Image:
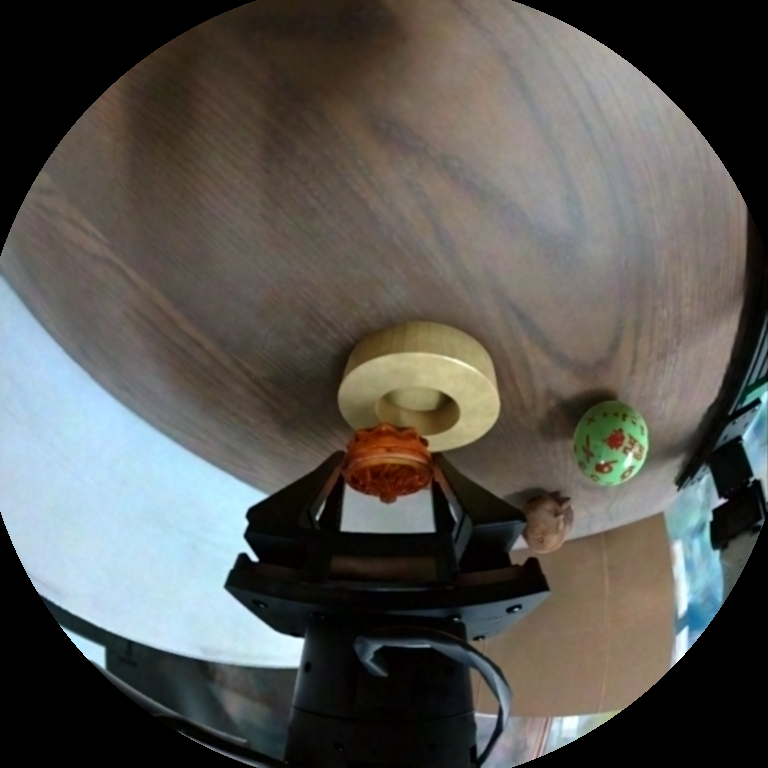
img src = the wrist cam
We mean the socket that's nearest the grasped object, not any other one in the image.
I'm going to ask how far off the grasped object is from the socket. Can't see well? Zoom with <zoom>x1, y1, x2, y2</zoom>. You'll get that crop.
<zoom>300, 340, 540, 580</zoom>
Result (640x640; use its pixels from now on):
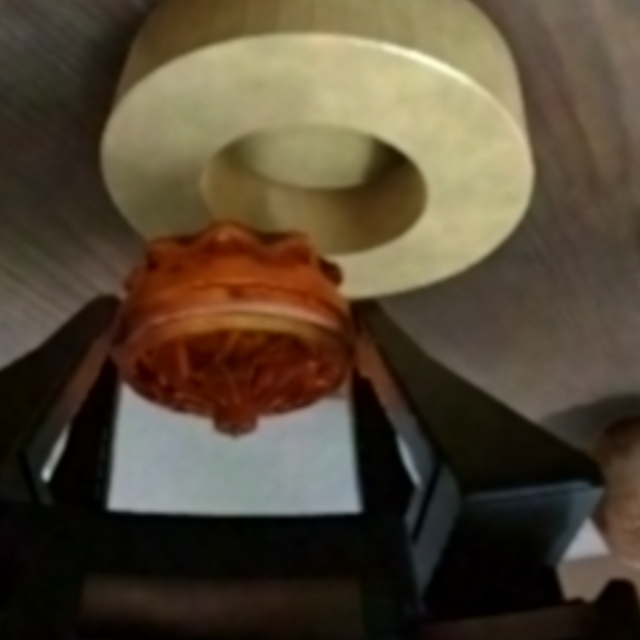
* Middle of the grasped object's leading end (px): [234, 284]
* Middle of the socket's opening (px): [314, 198]
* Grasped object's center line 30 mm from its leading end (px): [235, 404]
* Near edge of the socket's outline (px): [326, 123]
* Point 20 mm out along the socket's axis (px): [308, 271]
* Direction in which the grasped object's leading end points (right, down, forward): [0.00, -0.70, 0.71]
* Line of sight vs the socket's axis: 54.7°
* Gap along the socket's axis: 21.3 mm
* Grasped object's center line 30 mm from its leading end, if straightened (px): [215, 407]
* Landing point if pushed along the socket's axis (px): [245, 208]
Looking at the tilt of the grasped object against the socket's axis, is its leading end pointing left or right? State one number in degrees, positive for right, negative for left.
-7.7
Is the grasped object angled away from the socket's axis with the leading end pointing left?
Yes
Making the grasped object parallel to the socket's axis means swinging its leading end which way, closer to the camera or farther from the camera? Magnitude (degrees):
Closer, 4.3°
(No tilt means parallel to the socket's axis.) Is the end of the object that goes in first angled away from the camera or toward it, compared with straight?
away
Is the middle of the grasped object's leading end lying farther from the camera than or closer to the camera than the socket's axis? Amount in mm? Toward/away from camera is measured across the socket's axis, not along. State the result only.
Farther, 7.5 mm
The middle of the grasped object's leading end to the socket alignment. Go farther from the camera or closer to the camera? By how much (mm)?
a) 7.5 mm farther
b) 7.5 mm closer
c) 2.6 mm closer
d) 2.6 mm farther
b
